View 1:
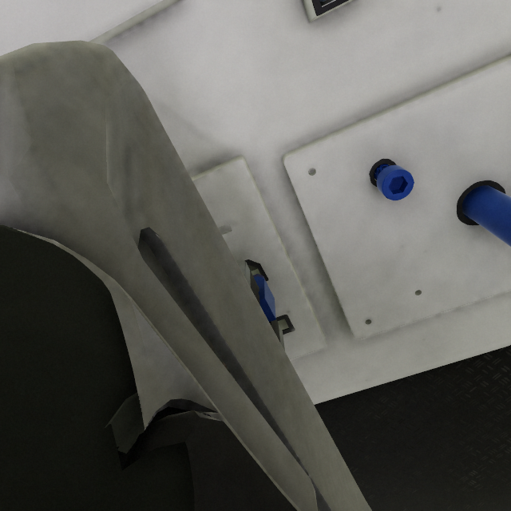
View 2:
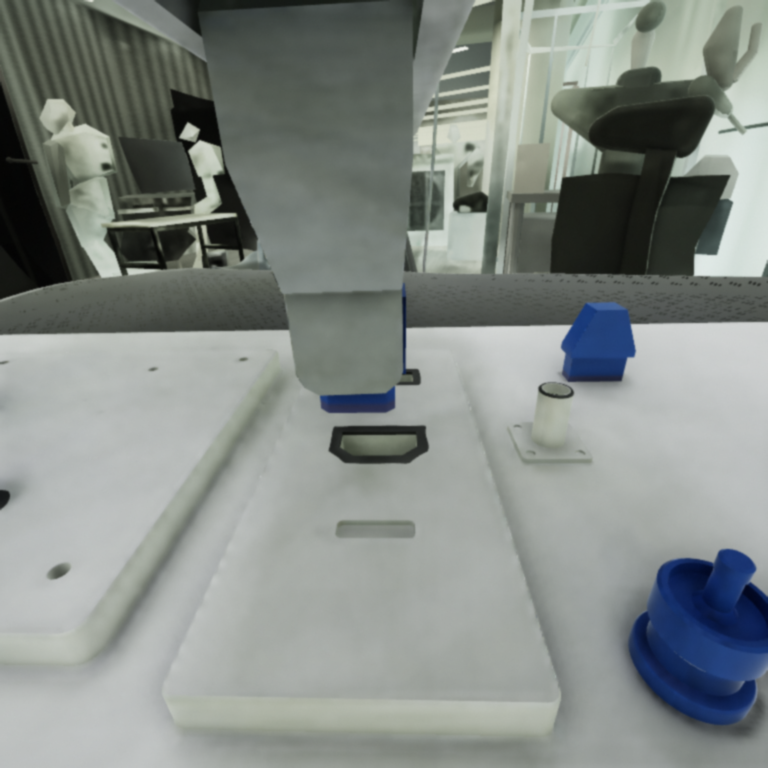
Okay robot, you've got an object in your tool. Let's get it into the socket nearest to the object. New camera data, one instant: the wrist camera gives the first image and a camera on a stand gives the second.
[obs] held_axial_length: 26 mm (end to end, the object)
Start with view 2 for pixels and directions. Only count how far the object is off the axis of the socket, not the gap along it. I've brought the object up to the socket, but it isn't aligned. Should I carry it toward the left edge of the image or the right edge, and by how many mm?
The right edge, 4 mm
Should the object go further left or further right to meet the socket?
right
